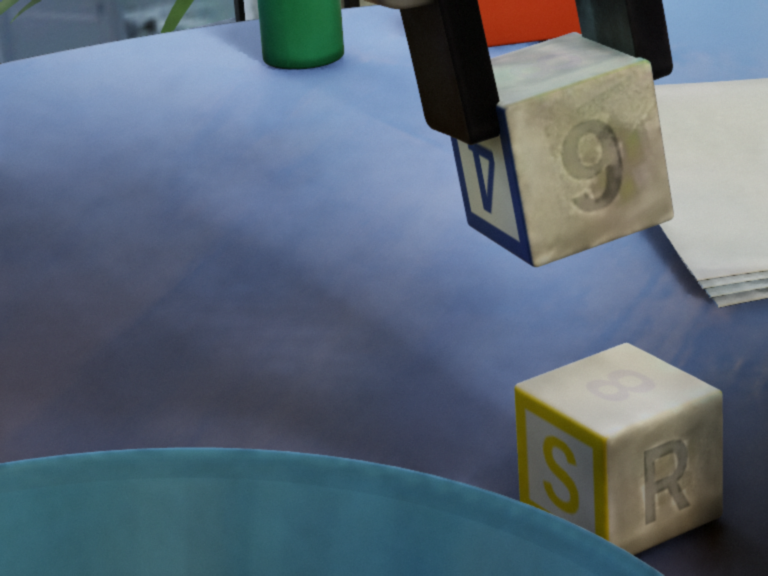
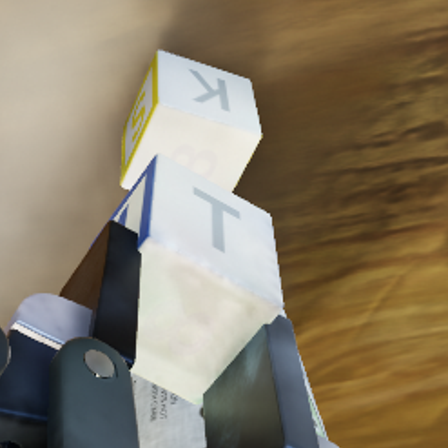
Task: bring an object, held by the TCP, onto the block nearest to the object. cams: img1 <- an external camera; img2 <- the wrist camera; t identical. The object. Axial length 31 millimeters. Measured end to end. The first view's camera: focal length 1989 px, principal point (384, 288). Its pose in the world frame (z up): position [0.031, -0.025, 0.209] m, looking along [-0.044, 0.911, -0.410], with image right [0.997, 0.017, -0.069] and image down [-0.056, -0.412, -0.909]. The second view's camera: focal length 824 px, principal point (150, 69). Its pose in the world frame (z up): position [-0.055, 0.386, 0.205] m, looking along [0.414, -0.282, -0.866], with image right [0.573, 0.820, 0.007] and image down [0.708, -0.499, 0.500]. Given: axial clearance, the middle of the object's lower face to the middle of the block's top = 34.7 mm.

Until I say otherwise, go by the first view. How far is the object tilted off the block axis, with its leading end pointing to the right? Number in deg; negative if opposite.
+7

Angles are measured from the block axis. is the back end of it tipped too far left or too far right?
left

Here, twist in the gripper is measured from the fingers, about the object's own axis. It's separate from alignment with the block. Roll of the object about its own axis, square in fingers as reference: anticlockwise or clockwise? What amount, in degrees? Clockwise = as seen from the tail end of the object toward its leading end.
0°

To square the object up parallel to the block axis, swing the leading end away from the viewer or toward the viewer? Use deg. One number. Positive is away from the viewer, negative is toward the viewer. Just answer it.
+1

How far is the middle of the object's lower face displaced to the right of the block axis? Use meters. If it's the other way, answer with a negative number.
-0.0082

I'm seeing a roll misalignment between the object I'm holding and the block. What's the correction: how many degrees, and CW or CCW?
10° CCW
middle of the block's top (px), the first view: (617, 386)
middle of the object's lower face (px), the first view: (569, 223)
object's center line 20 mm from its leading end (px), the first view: (552, 124)
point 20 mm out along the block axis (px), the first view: (614, 293)
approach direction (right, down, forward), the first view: [0.07, 0.91, 0.41]
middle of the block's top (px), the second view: (190, 162)
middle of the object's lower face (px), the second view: (179, 230)
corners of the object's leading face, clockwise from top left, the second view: (156, 148), (272, 213), (199, 305), (88, 246)
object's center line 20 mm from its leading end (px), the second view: (177, 287)
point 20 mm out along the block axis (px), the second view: (194, 211)
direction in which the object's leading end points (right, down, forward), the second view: [0.05, -0.40, 0.92]
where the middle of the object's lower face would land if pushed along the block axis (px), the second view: (174, 140)
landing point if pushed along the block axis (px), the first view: (574, 387)

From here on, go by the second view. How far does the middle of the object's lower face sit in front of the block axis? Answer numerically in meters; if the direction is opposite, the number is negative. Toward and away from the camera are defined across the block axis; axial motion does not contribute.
+0.0073

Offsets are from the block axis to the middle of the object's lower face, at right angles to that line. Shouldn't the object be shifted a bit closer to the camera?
No

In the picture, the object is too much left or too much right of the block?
Too much left

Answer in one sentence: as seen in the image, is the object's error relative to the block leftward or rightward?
Its error is leftward.
